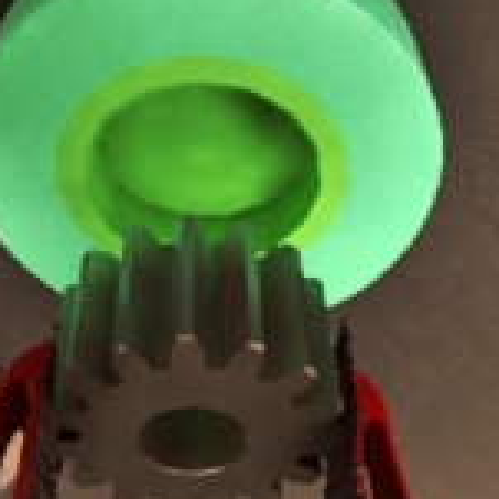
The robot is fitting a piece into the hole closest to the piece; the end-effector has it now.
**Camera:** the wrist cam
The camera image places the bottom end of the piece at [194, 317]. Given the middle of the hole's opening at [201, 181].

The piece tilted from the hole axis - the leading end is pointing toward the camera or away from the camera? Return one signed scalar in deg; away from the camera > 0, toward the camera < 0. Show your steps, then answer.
If it were straight, the piece would be seen about 50° from end-on
It's seen about 44° from end-on
Its back end leans 50 - 44 = 6° toward the camera, so its leading end points away from the camera
Answer: 6
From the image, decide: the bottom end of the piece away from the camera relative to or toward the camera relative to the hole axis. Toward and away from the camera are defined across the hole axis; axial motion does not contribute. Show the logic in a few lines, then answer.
Leading end at [194, 317], hole at [201, 181]
Gap along the axis ≈ 35.7 mm
Pushed straight in, it lands at [201, 173]
Its miss has a component of 7.9 px toward the camera
Scale that way ≈ 3.97 px/mm
Offset = 7.9 / 3.97 = 2.0 mm
Answer: toward
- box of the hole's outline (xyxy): [84, 81, 320, 263]
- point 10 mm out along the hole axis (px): [199, 216]
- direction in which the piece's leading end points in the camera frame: [0.05, -0.54, 0.84]
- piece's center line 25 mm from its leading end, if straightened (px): [186, 450]
